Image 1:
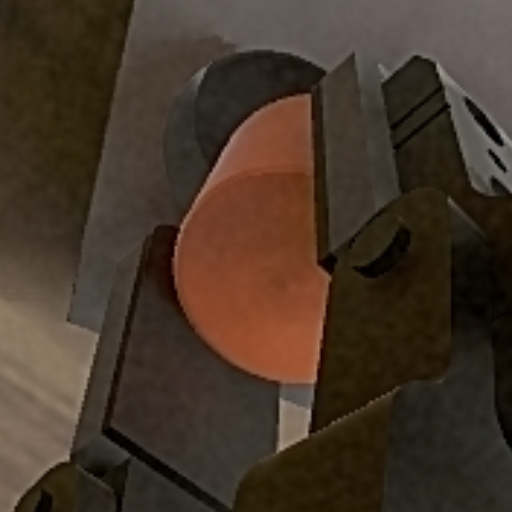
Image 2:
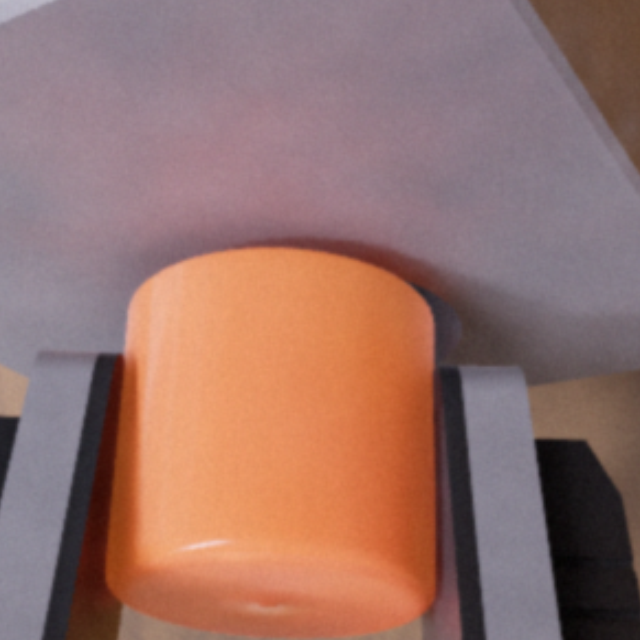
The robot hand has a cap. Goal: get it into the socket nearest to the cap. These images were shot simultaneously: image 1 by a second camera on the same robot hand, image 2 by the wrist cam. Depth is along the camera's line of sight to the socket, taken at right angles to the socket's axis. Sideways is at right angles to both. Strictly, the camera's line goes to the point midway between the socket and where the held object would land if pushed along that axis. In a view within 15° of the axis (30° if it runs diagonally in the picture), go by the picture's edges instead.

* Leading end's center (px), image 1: (320, 195)
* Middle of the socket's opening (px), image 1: (266, 156)
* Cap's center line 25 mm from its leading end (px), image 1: (289, 285)
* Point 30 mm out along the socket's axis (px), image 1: (205, 245)
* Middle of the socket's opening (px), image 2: (312, 332)
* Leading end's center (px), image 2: (279, 324)
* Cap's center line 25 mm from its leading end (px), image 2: (268, 605)
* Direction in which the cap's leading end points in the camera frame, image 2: [0.06, -0.87, 0.49]
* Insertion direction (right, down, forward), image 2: [0.06, -0.90, 0.44]
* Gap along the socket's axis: 2.9 mm
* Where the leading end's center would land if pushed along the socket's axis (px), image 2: (281, 295)
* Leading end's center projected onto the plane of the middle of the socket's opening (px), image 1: (324, 187)
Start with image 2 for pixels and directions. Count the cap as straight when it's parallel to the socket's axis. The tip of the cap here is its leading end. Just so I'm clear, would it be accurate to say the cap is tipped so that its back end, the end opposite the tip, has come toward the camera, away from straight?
Yes
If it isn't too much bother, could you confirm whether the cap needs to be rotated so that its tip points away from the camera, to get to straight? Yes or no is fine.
No
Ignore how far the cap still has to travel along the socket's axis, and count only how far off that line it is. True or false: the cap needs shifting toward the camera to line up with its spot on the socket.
False
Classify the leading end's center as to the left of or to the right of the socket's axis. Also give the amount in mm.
Left, 3.0 mm
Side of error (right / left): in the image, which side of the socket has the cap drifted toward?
Left
